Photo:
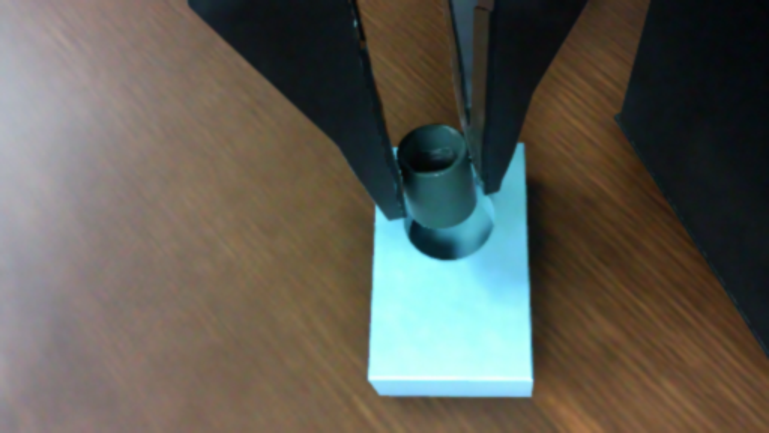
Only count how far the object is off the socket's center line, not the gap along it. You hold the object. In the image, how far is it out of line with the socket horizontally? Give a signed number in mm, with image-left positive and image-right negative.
+0.7 mm
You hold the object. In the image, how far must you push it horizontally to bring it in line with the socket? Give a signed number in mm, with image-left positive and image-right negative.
-0.7 mm
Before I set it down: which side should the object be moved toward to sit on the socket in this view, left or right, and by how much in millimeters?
Right, 0.7 millimeters
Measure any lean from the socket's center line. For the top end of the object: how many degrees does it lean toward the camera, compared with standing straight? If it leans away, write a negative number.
-15°
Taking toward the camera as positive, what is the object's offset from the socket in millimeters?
-2.4 mm
